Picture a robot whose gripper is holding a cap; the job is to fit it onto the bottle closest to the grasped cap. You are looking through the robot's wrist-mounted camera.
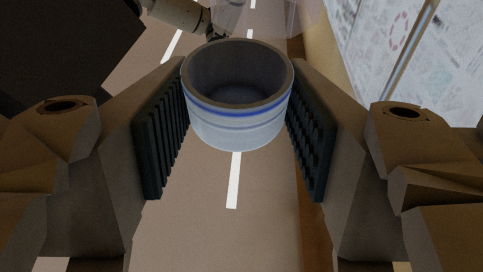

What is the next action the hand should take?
Swing the cap's rear end 5° toward the camera, pivoting on its leading end. Shift the cap 7.1 mm right and 2.2 mm away from the camera. Then push it straight on.
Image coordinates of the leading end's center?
(237, 68)
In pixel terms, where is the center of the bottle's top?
(264, 14)
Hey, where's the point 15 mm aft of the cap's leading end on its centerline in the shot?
(237, 104)
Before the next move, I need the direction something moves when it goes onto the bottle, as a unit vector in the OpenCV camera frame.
[0.01, -0.69, -0.73]
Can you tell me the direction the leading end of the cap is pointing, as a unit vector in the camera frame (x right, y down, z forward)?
[0.01, -0.62, -0.79]
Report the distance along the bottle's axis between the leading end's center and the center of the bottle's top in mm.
15.1 mm
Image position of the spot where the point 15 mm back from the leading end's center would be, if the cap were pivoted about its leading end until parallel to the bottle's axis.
(237, 107)
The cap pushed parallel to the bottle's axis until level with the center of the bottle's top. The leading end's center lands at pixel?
(236, 17)
